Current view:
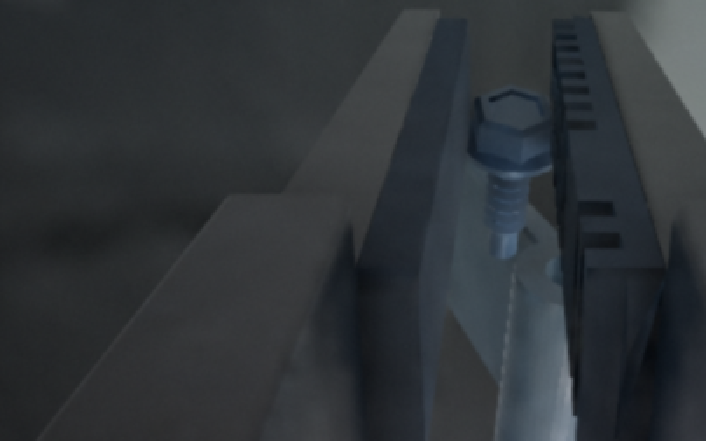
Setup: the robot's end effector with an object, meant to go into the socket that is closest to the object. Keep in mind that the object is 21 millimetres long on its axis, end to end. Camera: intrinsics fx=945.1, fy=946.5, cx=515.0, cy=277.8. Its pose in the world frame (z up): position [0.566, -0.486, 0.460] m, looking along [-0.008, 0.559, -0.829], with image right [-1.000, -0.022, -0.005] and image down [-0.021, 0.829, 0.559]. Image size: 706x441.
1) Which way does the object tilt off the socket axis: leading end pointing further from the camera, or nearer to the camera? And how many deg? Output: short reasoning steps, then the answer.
Leading end at (501, 258)
20 mm back along its center line: (515, 113)
If it were straight, that would be at (518, 95)
The difference has a component of 14.8 px nearer to the camera
At about 4.02 px/mm, that's 14.8 / 4.02 = 3.7 mm
Its rear end leans asin(3.7 / 20) = 11° that way, so its leading end points further from the camera
=> further, 11°
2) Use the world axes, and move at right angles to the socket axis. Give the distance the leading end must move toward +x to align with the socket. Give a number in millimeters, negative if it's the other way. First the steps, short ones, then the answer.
Move to the right ≈ 9.1 mm, along [-0.99, 0.07, 0.09]
Move further from the camera ≈ 2.9 mm, along [-0.09, 0.01, -1.00]
x: 9.1 × -0.99 + 2.9 × -0.09 = -9.3 mm
=> -9.3
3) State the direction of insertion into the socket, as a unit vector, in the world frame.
[0.07, 1.00, 0.00]
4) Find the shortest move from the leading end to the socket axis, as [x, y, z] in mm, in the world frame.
[-9.3, 0.7, -2.1]
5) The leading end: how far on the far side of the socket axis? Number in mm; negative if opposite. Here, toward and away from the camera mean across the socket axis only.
-2.9
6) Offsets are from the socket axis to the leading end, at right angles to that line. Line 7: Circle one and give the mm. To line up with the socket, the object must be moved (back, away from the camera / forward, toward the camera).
Back, away from the camera, 2.9 mm
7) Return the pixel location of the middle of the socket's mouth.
(577, 272)
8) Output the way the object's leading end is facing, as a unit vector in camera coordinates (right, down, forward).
[-0.08, 0.71, 0.70]
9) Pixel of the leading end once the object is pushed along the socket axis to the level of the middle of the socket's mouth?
(499, 275)
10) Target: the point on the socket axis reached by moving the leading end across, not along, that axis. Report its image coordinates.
(580, 255)
